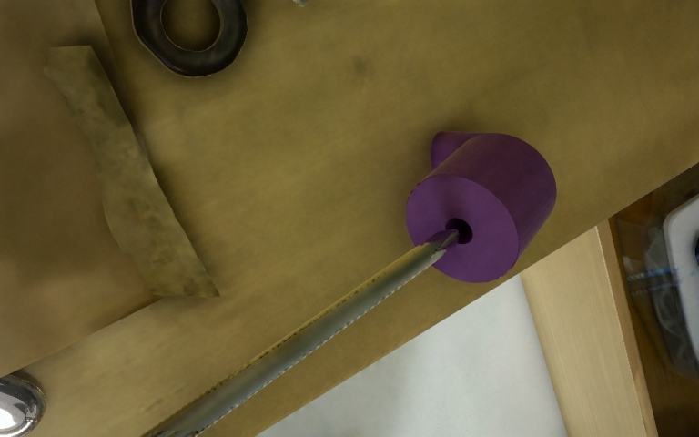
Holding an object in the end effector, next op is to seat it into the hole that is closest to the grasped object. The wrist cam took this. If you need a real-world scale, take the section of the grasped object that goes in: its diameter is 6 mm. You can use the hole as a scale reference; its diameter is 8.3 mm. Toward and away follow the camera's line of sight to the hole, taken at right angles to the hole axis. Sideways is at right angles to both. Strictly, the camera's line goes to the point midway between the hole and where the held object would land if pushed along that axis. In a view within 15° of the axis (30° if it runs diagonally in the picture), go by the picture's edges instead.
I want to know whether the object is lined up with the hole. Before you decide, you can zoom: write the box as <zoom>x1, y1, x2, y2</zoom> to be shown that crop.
<zoom>380, 190, 510, 320</zoom>
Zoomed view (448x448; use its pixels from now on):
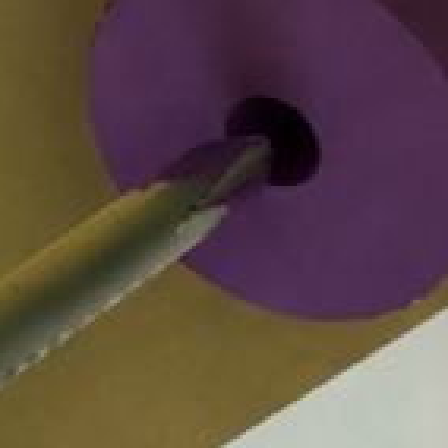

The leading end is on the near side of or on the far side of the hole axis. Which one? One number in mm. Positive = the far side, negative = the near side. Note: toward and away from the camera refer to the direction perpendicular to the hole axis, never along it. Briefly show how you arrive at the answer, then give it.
Leading end at [263, 146], hole at [271, 142]
Gap along the axis ≈ 1.5 mm
Pushed straight in, it lands at [271, 137]
Its miss has a component of 3.6 px to the near side
Scale that way ≈ 9.66 px/mm
Offset = 3.6 / 9.66 = 0.4 mm
=> -0.4

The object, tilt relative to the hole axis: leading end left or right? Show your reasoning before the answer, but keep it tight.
Leading end at [263, 146]
20 mm back along its center line: [101, 261]
If it were straight, that would be at [140, 281]
The difference has a component of 42.6 px left
At about 13.96 px/mm, that's 42.6 / 13.96 = 3.1 mm
Its rear end leans asin(3.1 / 20) = 9° that way, so its leading end points right
=> Right

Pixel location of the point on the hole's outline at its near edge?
[299, 111]

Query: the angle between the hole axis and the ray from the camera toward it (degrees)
41 degrees

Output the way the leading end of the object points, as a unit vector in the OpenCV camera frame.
[0.70, -0.40, 0.59]

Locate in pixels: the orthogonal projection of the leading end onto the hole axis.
[263, 151]
